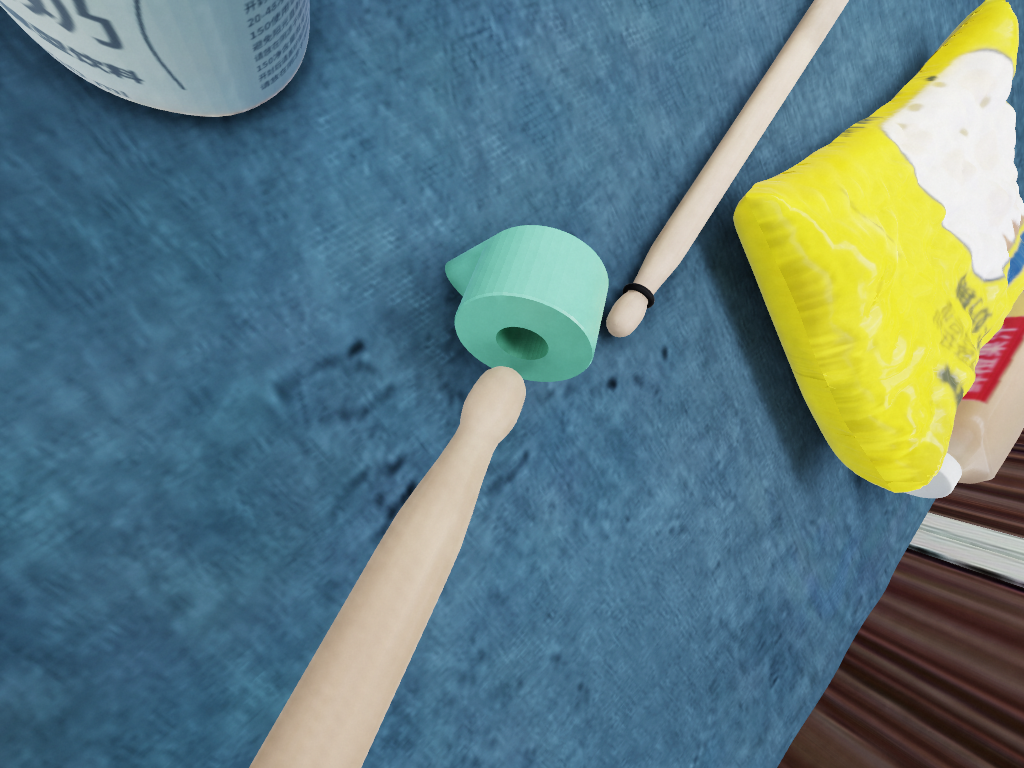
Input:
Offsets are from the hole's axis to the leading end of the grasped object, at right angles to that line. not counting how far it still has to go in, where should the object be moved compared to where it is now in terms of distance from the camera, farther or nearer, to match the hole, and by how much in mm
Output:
nearer, 1.6 mm

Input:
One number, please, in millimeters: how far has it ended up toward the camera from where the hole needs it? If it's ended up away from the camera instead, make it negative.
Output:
-1.6 mm

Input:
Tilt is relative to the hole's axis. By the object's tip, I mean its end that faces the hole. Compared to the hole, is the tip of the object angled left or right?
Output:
Right.

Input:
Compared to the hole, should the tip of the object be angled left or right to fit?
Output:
Left.

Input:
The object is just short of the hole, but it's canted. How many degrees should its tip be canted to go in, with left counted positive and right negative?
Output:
+8°

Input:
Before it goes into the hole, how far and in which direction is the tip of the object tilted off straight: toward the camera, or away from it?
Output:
8° away from the camera

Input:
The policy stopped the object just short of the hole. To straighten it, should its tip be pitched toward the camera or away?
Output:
Its tip should be pitched toward the camera.
